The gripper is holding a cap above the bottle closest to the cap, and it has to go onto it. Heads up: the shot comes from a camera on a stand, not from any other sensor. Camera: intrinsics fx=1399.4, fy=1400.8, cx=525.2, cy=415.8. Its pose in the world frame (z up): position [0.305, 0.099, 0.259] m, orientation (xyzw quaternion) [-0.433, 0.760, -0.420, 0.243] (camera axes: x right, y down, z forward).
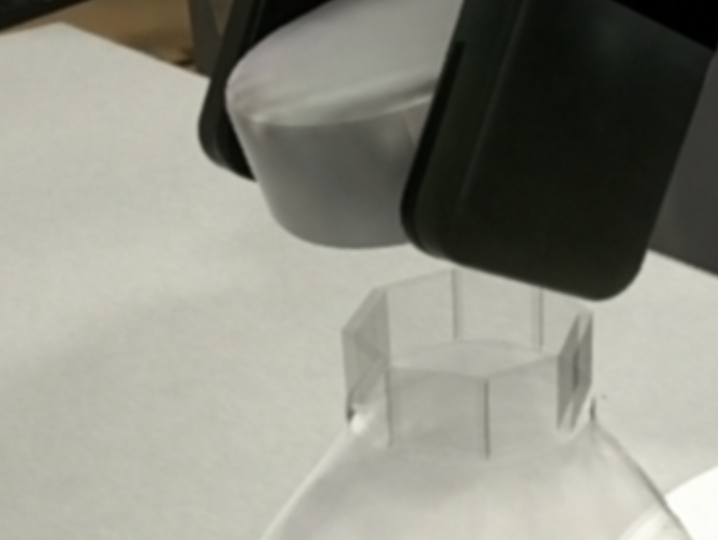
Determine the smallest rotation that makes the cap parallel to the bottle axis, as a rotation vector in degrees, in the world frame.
[15, -2, 0]

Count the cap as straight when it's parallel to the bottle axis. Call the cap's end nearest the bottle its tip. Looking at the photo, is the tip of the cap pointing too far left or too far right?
It's pointing too far right.

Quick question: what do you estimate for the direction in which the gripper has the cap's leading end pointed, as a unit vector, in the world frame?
[-0.04, -0.25, -0.97]

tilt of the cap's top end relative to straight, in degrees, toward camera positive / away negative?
+5°

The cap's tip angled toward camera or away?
away

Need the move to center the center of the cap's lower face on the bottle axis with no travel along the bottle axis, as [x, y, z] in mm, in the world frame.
[0.3, -3.5, 0.0]

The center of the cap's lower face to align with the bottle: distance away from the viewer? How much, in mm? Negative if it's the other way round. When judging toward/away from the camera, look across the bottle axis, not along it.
2

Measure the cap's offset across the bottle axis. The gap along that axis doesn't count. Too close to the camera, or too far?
Too close.
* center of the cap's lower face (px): (430, 162)
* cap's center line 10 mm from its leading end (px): (396, 58)
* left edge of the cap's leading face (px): (271, 203)
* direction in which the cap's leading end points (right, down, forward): [0.24, 0.77, 0.59]
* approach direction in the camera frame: [0.01, 0.85, 0.53]
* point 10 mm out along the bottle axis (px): (465, 225)
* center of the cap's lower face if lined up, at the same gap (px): (463, 153)
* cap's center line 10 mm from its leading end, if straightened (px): (425, 50)
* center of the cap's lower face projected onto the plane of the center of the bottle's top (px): (437, 331)
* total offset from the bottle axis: 3 mm
